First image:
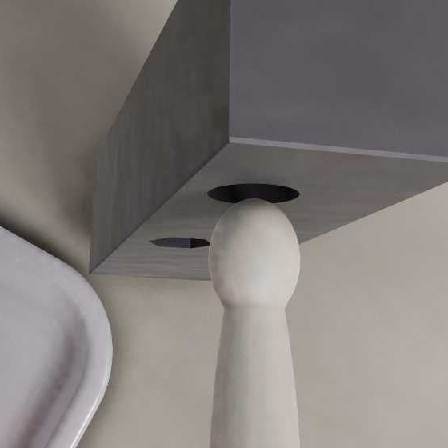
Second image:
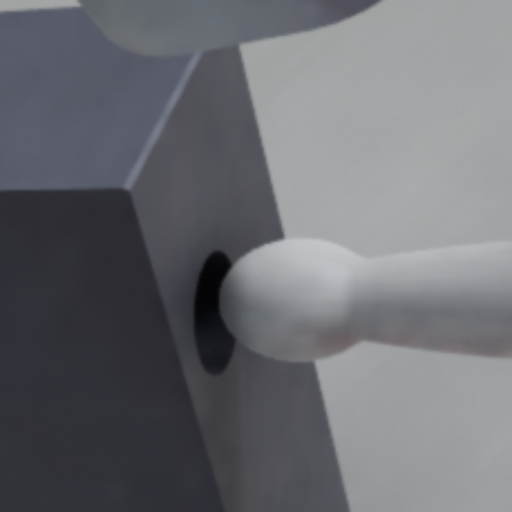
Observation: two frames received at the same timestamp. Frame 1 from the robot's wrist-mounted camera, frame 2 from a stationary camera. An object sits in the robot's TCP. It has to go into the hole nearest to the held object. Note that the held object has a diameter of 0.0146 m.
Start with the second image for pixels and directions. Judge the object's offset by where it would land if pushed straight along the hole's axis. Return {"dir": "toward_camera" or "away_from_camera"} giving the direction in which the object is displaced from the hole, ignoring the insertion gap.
{"dir": "toward_camera"}

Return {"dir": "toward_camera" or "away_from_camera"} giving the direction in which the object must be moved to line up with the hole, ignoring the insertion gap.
{"dir": "away_from_camera"}

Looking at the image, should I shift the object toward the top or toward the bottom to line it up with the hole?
Shift it toward the bottom of the image.

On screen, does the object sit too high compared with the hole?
Yes

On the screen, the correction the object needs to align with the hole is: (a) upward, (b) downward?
(b) downward
